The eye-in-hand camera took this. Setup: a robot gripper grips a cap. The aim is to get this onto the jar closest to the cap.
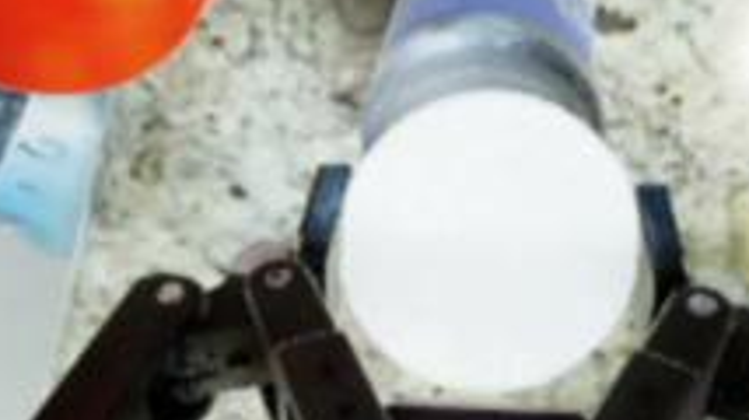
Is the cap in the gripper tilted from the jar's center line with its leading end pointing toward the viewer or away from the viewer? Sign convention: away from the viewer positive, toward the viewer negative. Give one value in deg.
27
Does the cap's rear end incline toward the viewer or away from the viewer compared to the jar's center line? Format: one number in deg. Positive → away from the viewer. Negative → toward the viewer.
-27
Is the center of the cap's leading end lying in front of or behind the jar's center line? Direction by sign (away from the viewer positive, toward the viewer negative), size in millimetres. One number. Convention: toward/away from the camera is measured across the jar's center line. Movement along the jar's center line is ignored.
0.3
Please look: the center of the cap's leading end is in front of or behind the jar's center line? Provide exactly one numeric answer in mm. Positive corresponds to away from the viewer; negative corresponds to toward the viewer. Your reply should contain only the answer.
0.3
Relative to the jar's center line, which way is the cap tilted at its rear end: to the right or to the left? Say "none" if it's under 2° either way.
none
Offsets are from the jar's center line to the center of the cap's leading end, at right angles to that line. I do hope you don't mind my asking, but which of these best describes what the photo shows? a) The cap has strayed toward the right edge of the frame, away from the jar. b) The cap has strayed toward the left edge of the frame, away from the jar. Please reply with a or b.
a
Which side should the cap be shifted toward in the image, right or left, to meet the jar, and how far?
Left, 3.5 mm
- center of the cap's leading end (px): (488, 235)
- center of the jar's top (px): (477, 172)
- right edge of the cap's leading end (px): (635, 245)
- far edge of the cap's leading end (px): (479, 378)
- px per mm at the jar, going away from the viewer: 3.4
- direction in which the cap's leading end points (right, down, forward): [0.02, -0.10, 0.99]
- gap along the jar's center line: 25.1 mm
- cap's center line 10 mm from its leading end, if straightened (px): (486, 263)
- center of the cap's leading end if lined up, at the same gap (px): (473, 233)
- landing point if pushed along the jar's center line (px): (491, 174)
